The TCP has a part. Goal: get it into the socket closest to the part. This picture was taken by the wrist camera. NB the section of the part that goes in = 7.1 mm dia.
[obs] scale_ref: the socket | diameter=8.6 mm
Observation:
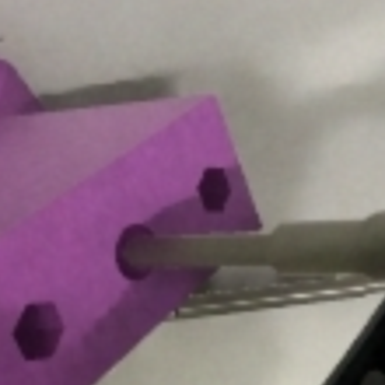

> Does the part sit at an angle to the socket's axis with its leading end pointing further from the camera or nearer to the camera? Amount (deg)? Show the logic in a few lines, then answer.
If it were straight, the part would be seen about 45° from end-on
It's seen about 45° from end-on
Its tail end leans 45 - 45 = 0°
Final answer: 0°

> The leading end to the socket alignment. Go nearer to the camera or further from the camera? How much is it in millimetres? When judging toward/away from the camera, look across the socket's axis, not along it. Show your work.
Leading end at (121, 252), socket at (136, 252)
Gap along the axis ≈ 1.8 mm
Pushed straight in, it lands at (112, 252)
Its miss has a component of 24.7 px nearer to the camera
Scale that way ≈ 5.04 px/mm
Offset = 24.7 / 5.04 = 4.9 mm
Final answer: further, 4.9 mm

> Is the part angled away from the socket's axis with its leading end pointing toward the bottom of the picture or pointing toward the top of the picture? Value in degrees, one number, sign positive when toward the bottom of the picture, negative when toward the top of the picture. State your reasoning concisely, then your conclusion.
Leading end at (121, 252)
30 mm back along its center line: (290, 248)
If it were straight, that would be at (291, 247)
The difference has a component of 1.1 px toward the bottom of the picture
At about 7.62 px/mm, that's 1.1 / 7.62 = 0.1 mm
Its tail end leans asin(0.1 / 30) = 0° that way
Final answer: 0
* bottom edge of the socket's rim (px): (136, 281)
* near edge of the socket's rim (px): (115, 252)
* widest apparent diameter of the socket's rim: 58 px
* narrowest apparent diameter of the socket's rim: 42 px
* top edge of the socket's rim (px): (137, 223)
